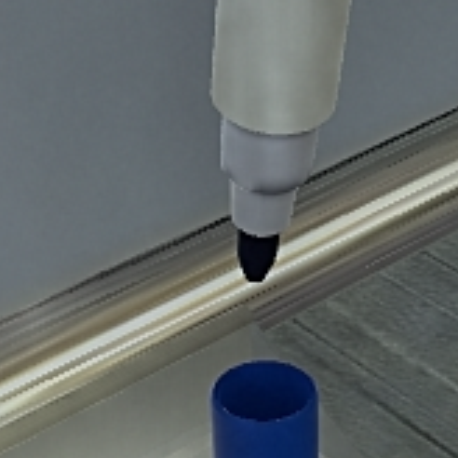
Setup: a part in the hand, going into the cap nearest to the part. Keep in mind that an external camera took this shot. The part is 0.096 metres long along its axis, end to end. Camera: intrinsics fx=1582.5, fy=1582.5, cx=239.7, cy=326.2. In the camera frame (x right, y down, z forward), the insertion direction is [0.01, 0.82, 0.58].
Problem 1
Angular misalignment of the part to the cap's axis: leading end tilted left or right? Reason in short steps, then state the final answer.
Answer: Leading end at (254, 280)
20 mm back along its center line: (273, 102)
If it were straight, that would be at (252, 89)
The difference has a component of 20.5 px right
At about 11.53 px/mm, that's 20.5 / 11.53 = 1.8 mm
Its top leans asin(1.8 / 20) = 5° that way, so its leading end points left
Final answer: Left
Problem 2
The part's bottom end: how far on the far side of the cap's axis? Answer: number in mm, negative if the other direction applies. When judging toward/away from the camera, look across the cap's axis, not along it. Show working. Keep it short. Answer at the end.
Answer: Leading end at (254, 280), cap at (264, 391)
Gap along the axis ≈ 11.9 mm
Pushed straight in, it lands at (255, 380)
Its miss has a component of 10.5 px away from the camera
Scale that way ≈ 6.18 px/mm
Offset = 10.5 / 6.18 = 1.7 mm
Final answer: 1.7
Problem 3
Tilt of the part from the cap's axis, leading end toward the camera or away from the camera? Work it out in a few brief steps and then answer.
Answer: Leading end at (254, 280)
20 mm back along its center line: (273, 102)
If it were straight, that would be at (252, 89)
The difference has a component of 11.3 px toward the camera
At about 5.29 px/mm, that's 11.3 / 5.29 = 2.1 mm
Its top leans asin(2.1 / 20) = 6° that way, so its leading end points away from the camera
Final answer: Away
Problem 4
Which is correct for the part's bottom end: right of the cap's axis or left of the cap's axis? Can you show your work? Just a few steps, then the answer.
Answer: Leading end at (254, 280), cap at (264, 391)
Gap along the axis ≈ 11.9 mm
Pushed straight in, it lands at (255, 380)
Its miss has a component of 8.9 px left
Scale that way ≈ 10.15 px/mm
Offset = 8.9 / 10.15 = 0.9 mm
Final answer: Left
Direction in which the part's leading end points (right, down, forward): [-0.08, 0.75, 0.66]
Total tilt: 8 degrees
